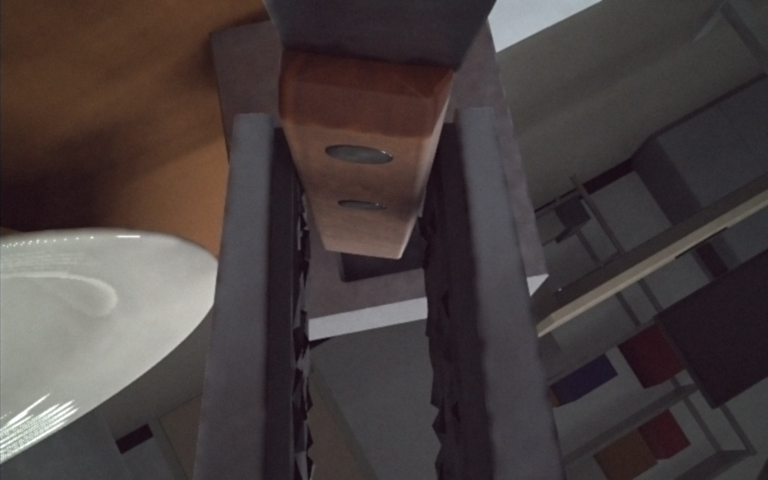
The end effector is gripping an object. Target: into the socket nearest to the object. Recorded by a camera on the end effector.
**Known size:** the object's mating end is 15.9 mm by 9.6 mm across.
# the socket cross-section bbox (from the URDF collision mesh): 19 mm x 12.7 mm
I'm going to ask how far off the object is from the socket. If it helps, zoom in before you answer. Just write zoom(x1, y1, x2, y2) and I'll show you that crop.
zoom(250, 100, 490, 340)
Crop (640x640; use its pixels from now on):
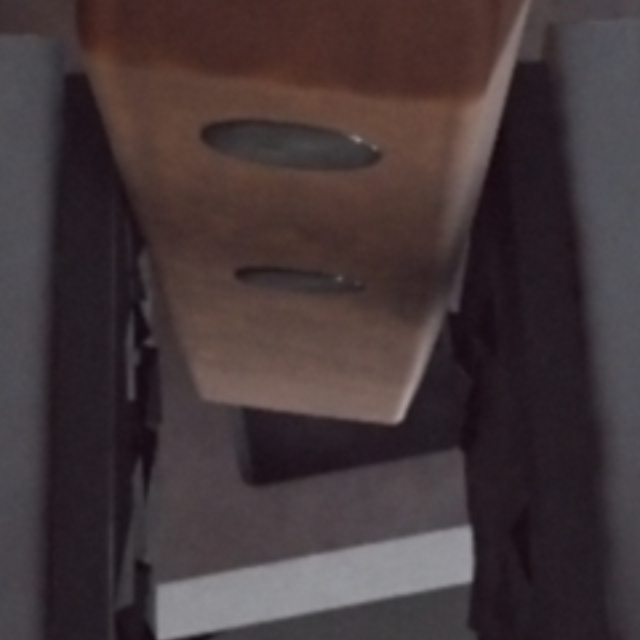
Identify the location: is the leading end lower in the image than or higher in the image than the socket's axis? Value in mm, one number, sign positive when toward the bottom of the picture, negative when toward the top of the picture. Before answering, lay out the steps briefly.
Leading end at [316, 349], socket at [347, 387]
Gap along the axis ≈ 15.0 mm
Pushed straight in, it lands at [327, 393]
Its miss has a component of 5.8 px toward the bottom of the picture
Scale that way ≈ 12.63 px/mm
Offset = 5.8 / 12.63 = 0.5 mm
So: 0.5
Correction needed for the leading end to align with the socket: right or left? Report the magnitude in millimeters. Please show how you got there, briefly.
Leading end at [316, 349], socket at [347, 387]
Gap along the axis ≈ 15.0 mm
Pushed straight in, it lands at [327, 393]
Its miss has a component of 20.2 px left
Scale that way ≈ 12.91 px/mm
Offset = 20.2 / 12.91 = 1.6 mm
So: right, 1.6 mm
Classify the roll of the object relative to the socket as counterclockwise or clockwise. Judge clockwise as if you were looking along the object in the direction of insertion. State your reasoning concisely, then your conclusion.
Across its leading end, its midline runs from [209, 335] to [422, 362]
Matched to the socket, that would run from [210, 368] to [421, 329]
So it's rolled about 18° clockwise
So: clockwise
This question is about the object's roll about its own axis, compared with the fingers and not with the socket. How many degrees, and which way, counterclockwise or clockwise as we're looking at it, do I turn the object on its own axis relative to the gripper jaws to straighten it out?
9 degrees counterclockwise
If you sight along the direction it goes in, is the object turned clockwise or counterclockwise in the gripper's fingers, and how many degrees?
Clockwise, 9 degrees
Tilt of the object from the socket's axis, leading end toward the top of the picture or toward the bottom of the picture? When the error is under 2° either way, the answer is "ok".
up
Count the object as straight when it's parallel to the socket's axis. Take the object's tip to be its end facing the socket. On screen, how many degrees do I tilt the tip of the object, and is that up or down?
6°, down
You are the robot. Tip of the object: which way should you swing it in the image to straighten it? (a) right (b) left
a
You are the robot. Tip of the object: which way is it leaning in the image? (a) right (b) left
b
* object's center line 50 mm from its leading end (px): [318, 216]
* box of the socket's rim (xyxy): [217, 291, 466, 486]
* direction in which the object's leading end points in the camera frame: [-0.02, 0.12, 0.99]
